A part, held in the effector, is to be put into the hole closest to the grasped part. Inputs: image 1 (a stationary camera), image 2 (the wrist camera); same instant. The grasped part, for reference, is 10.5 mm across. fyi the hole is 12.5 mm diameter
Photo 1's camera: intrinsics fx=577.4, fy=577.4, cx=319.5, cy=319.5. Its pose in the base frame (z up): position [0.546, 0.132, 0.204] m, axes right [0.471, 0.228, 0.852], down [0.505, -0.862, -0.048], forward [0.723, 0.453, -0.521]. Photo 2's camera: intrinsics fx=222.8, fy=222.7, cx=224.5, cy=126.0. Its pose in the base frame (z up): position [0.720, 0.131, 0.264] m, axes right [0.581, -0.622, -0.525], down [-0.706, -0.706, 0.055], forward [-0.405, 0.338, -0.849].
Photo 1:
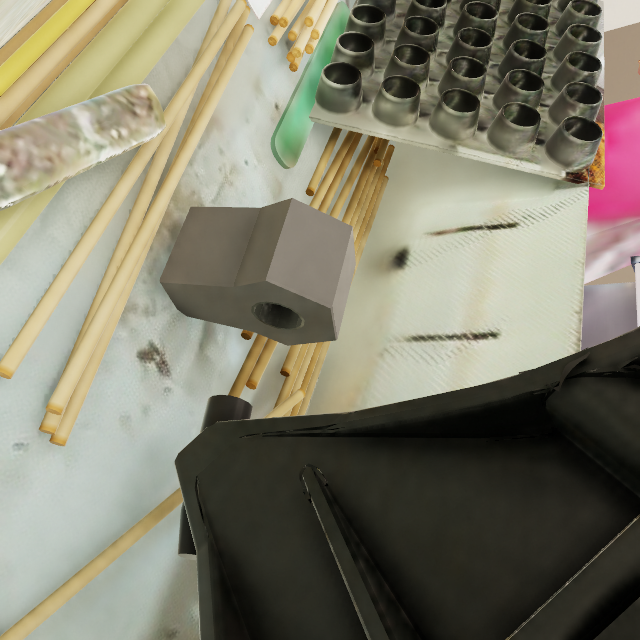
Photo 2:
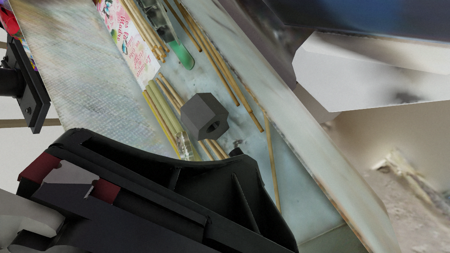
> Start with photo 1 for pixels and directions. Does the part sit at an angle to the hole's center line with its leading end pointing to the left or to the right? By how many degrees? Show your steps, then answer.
Leading end at (230, 404)
30 mm back along its center line: (199, 540)
If it were straight, that would be at (186, 539)
The difference has a component of 12.8 px to the right
At about 4.91 px/mm, that's 12.8 / 4.91 = 2.6 mm
Its tail end leans asin(2.6 / 30) = 5° that way, so its leading end points to the left
Final answer: left, 5°
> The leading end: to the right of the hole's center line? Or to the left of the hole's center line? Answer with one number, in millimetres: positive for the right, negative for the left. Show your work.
Leading end at (230, 404), hole at (277, 316)
Gap along the axis ≈ 24.7 mm
Pushed straight in, it lands at (259, 312)
Its miss has a component of 18.3 px to the left
Scale that way ≈ 4.03 px/mm
Offset = 18.3 / 4.03 = 4.5 mm
Final answer: -4.5
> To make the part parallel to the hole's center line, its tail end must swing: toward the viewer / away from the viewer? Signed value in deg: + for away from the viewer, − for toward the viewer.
+5
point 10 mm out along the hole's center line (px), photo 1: (266, 352)
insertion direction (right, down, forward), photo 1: [0.23, -0.86, 0.45]
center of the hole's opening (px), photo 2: (213, 127)
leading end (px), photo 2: (234, 151)
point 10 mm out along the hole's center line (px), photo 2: (221, 136)
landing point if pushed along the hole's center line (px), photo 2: (214, 128)
